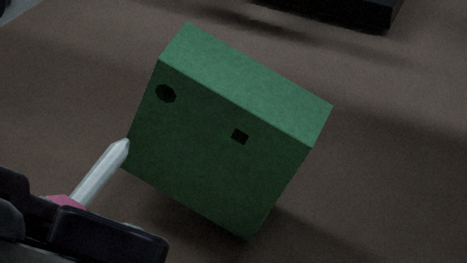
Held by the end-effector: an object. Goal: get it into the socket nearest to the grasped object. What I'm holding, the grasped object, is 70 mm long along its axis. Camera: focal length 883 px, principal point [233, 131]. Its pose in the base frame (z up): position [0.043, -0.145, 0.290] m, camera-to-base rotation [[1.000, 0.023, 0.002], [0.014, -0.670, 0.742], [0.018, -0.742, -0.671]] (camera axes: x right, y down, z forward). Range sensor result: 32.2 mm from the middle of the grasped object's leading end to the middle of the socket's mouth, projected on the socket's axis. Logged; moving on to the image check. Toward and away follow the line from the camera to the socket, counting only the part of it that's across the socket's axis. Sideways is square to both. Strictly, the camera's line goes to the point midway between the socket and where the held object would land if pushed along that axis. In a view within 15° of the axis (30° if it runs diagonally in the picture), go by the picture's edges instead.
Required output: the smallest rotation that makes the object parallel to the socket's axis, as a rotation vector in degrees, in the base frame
[4, -2, -1]
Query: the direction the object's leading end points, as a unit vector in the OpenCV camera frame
[0.36, -0.56, 0.74]
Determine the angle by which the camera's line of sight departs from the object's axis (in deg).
46
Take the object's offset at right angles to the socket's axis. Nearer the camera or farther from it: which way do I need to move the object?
Farther from it.
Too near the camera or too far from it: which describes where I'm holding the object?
Too near the camera.
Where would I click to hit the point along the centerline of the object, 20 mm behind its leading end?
[101, 173]
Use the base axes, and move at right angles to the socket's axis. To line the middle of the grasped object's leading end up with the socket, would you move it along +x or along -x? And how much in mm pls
0.1 mm -x
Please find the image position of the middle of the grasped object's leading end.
[127, 140]
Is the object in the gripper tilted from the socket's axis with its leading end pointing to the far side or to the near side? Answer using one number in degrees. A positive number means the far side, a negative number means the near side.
4
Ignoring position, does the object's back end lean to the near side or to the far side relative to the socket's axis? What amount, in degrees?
4° to the near side
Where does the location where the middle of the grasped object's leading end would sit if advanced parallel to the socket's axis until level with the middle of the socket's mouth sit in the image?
[165, 88]
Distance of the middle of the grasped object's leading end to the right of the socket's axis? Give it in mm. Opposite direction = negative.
-1.3
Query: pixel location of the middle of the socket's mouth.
[165, 93]
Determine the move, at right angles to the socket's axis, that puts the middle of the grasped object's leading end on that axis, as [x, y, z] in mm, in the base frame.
[-0.1, 0.0, -2.7]
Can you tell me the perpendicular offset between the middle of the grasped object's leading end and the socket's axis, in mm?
2.8
